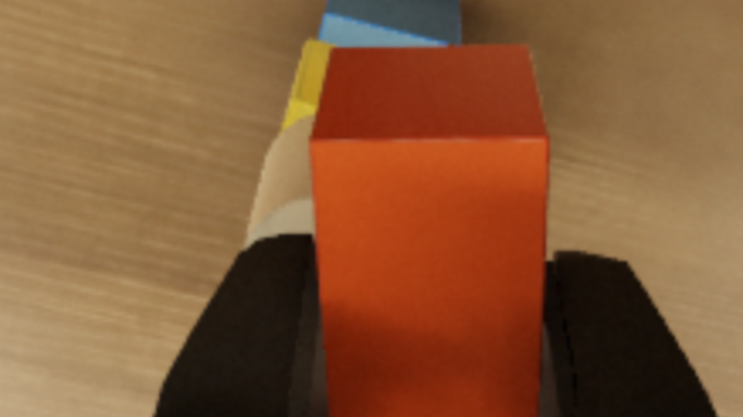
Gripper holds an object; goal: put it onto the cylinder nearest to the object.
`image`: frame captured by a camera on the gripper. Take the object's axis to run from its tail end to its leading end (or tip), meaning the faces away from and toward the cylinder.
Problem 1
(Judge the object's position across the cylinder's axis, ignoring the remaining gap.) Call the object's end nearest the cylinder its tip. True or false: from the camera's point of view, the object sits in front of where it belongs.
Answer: True

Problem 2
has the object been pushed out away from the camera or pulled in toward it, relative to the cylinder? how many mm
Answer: pulled in toward the camera, 12 mm

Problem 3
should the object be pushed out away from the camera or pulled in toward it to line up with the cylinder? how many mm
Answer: pushed out away from the camera, 12 mm

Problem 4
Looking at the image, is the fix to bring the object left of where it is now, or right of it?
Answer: The fix is to bring it left.

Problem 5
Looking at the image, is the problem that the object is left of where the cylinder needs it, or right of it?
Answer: It's right of it.
